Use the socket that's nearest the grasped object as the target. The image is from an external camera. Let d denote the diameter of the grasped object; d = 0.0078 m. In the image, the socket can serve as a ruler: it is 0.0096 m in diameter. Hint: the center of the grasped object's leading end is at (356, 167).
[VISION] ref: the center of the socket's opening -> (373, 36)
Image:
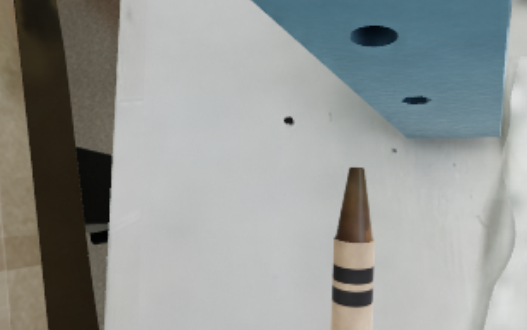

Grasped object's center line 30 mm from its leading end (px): (351, 324)
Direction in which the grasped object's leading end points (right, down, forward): [0.04, -1.00, 0.01]
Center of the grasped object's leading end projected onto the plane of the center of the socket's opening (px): (362, 38)

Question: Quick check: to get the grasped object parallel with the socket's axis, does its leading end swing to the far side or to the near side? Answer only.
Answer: Far side

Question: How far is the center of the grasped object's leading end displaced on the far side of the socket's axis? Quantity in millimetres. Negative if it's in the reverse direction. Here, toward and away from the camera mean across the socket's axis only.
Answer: +1
